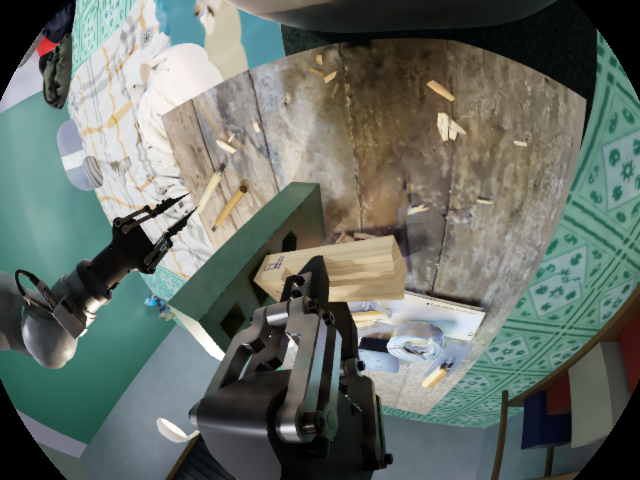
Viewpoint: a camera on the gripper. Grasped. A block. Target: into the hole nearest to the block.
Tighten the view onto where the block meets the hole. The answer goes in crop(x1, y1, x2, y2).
crop(180, 190, 380, 390)
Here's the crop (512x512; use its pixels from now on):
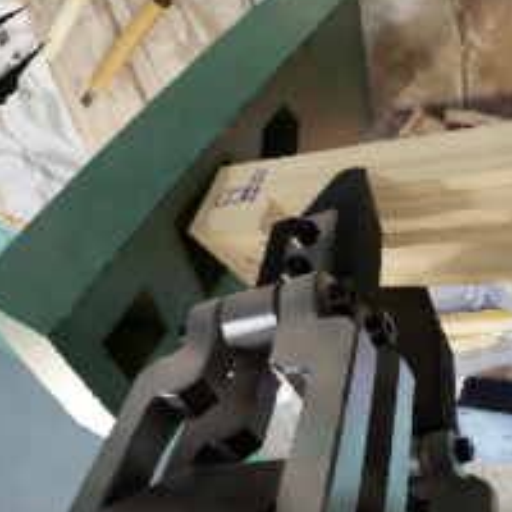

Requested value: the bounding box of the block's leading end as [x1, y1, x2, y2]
[187, 167, 276, 286]

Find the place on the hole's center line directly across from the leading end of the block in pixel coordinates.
x=235, y=235

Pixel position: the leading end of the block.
x=235, y=228

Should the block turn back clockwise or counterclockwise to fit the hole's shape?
clockwise

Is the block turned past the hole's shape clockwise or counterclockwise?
counterclockwise

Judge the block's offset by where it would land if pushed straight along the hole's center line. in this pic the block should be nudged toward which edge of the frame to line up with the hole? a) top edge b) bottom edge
b

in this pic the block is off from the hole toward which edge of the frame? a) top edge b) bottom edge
a

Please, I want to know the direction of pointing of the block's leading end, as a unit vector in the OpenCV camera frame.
[-0.83, 0.15, 0.54]

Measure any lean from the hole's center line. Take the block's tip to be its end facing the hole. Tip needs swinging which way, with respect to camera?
Toward the camera.

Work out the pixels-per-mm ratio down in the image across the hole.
3.2

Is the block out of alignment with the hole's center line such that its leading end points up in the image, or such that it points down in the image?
down

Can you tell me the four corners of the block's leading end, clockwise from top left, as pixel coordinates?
x=221, y=167, x=276, y=224, x=250, y=286, x=187, y=231

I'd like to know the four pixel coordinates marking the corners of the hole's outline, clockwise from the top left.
x=226, y=158, x=250, y=236, x=207, y=298, x=173, y=222

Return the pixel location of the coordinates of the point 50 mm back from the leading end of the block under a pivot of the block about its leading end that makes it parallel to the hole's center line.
x=387, y=266

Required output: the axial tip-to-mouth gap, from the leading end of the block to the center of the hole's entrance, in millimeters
7.3 mm

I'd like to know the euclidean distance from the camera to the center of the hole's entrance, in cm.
19.6 cm

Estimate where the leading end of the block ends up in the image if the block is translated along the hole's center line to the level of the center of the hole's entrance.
x=216, y=222

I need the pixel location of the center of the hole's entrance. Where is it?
x=216, y=230

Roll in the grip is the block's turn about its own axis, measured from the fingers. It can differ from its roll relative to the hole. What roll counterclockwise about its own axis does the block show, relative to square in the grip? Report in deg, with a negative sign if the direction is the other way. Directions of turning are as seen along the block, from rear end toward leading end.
11
